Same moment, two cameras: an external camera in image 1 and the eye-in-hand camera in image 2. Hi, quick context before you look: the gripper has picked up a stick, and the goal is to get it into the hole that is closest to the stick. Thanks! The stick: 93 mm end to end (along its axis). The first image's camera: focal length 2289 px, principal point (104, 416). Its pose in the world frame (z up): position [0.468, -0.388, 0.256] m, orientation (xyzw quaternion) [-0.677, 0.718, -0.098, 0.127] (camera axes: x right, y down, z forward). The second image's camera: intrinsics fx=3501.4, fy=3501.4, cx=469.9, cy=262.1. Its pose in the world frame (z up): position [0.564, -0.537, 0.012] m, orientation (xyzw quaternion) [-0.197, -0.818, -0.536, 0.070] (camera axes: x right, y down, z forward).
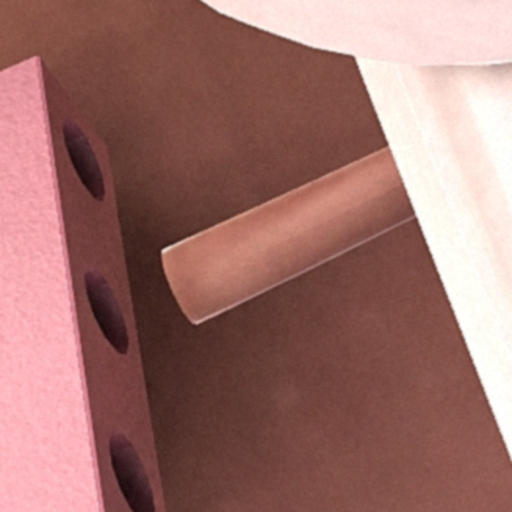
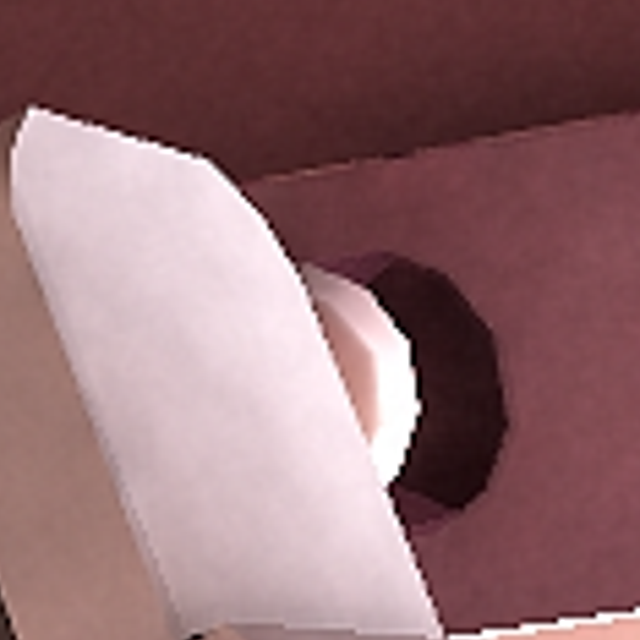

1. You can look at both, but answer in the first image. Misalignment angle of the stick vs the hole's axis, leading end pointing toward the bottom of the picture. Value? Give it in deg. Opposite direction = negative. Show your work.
Leading end at (179, 287)
30 mm back along its center line: (370, 202)
If it were straight, that would be at (372, 211)
The difference has a component of 8.8 px toward the top of the picture
At about 7.09 px/mm, that's 8.8 / 7.09 = 1.2 mm
Its tail end leans asin(1.2 / 30) = 2° that way, so its leading end points toward the bottom of the picture
Answer: +2

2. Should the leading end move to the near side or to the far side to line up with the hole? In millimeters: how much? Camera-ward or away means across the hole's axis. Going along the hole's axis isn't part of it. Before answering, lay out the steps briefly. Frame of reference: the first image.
The first image: leading end at (179, 287), hole at (106, 310)
The second image: leading end at (299, 395), hole at (374, 396)
Let g be the gap along the axis, d the offset away from the first image's camera, and s the offset downward in the first image
s ≈ 0.7 mm
In the first image it looks 11.0 mm out along the axis: 0.96 g + 0.28 d = 11.0
In the second image it looks -0.9 mm across the axis (down is positive): -0.81 d - 0.58 s = -0.9
Solving: g = 11.3 mm, d = 0.6 mm
Answer: near side, 0.6 mm

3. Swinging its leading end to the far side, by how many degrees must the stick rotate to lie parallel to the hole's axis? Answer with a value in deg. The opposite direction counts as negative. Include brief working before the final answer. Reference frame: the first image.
Leading end at (179, 287)
30 mm back along its center line: (370, 202)
If it were straight, that would be at (372, 211)
The difference has a component of 1.4 px to the far side
At about 1.11 px/mm, that's 1.4 / 1.11 = 1.3 mm
Its tail end leans asin(1.3 / 30) = 2° that way, so its leading end points to the near side
Answer: +2

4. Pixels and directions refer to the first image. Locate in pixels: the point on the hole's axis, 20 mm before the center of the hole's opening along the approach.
(231, 261)

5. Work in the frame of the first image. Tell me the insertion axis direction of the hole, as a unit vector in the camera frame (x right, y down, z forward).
[-0.89, 0.34, 0.29]

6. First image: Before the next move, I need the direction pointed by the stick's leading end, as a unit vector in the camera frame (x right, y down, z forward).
[-0.89, 0.38, 0.25]

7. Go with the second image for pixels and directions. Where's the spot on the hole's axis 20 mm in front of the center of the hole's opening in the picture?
(232, 431)

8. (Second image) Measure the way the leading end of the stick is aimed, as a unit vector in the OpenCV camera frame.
[0.34, -0.04, 0.94]

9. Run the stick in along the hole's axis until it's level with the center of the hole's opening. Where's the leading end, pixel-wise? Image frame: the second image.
(375, 378)

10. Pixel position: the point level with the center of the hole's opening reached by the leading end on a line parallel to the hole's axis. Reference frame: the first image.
(109, 314)

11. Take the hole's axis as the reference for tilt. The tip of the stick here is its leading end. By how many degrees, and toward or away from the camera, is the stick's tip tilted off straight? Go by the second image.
3 degrees, toward the camera.

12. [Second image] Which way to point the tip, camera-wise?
Away from the camera.
